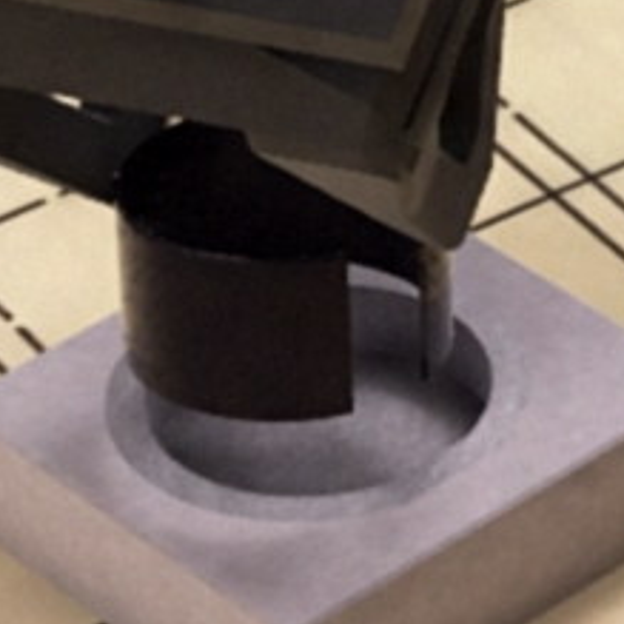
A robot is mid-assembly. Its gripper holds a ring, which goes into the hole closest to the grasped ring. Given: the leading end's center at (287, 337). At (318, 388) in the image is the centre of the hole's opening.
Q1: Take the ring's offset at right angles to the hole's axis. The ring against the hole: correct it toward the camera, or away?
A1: away
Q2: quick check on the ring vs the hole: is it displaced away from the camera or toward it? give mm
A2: toward the camera, 1 mm
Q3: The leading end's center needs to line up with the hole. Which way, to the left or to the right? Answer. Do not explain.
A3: Right
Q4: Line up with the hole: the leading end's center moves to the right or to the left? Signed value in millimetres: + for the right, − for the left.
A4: 3
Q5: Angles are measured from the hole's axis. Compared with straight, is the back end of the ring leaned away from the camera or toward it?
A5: Away from the camera
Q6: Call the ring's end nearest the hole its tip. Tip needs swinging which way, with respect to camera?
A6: Away from the camera.
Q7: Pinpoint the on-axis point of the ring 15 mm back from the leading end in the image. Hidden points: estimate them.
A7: (283, 237)
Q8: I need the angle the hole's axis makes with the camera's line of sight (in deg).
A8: 53°
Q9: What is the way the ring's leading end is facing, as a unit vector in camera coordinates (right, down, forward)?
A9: [0.01, 0.86, 0.52]
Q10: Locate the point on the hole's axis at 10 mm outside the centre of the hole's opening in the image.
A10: (311, 328)
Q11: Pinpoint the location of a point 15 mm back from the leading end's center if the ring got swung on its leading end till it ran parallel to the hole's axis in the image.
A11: (277, 245)
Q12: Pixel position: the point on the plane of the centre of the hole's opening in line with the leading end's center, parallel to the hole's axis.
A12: (294, 398)
